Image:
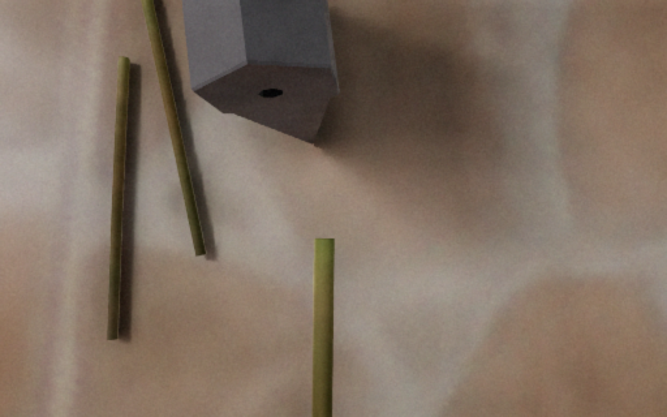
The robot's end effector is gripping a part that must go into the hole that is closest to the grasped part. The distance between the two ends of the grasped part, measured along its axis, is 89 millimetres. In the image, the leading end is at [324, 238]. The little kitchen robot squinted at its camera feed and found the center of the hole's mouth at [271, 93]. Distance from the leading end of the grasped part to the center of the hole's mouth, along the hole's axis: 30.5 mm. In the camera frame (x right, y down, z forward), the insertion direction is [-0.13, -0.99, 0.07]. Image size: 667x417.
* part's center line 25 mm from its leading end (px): [322, 374]

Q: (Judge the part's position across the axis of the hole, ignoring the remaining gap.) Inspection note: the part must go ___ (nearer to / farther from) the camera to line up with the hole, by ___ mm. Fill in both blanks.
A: Farther from, 5.0 mm

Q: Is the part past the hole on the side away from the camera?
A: No
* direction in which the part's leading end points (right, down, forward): [0.01, -1.00, 0.08]

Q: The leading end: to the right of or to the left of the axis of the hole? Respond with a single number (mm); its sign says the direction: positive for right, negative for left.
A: 6.8
